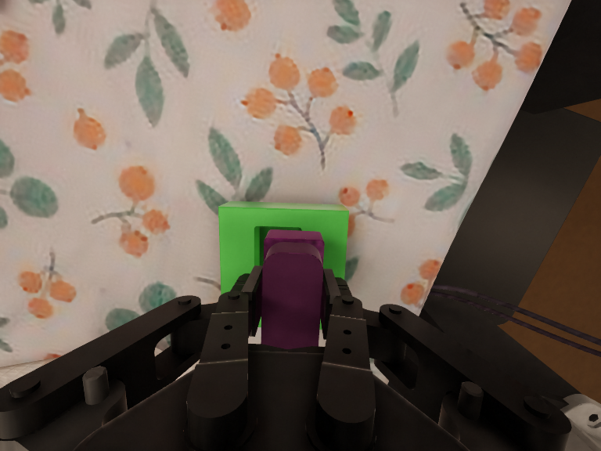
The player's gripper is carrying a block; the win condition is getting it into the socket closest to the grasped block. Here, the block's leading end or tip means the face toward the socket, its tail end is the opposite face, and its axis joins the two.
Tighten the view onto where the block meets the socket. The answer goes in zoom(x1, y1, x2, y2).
zoom(190, 180, 380, 370)
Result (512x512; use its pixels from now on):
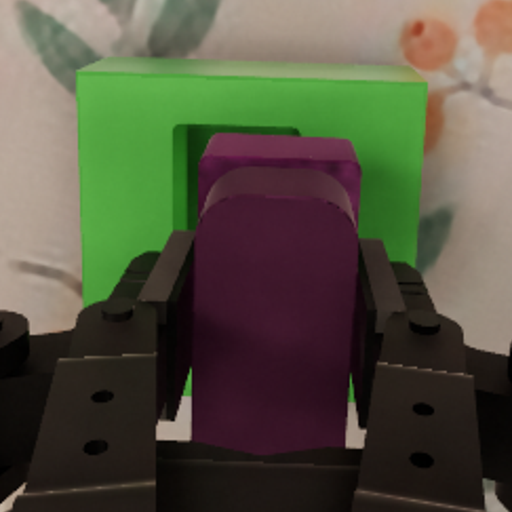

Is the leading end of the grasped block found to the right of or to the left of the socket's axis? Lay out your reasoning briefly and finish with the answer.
Leading end at x=276, y=270, socket at x=234, y=245
Gap along the axis ≈ 24.2 mm
Pushed straight in, it lands at x=280, y=232
Its miss has a component of 42.1 px to the right
Scale that way ≈ 3.86 px/mm
Offset = 42.1 / 3.86 = 10.9 mm
Final answer: Right

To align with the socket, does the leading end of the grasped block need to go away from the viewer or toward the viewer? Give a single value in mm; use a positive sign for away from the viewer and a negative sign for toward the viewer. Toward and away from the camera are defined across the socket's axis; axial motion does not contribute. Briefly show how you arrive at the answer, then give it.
Leading end at x=276, y=270, socket at x=234, y=245
Gap along the axis ≈ 24.2 mm
Pushed straight in, it lands at x=280, y=232
Its miss has a component of 20.7 px toward the viewer
Scale that way ≈ 3.64 px/mm
Offset = 20.7 / 3.64 = 5.7 mm
Final answer: 5.7

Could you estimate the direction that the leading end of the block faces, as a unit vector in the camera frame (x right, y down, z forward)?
[-0.01, -0.21, 0.98]

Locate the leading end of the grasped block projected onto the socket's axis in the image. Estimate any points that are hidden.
x=224, y=285
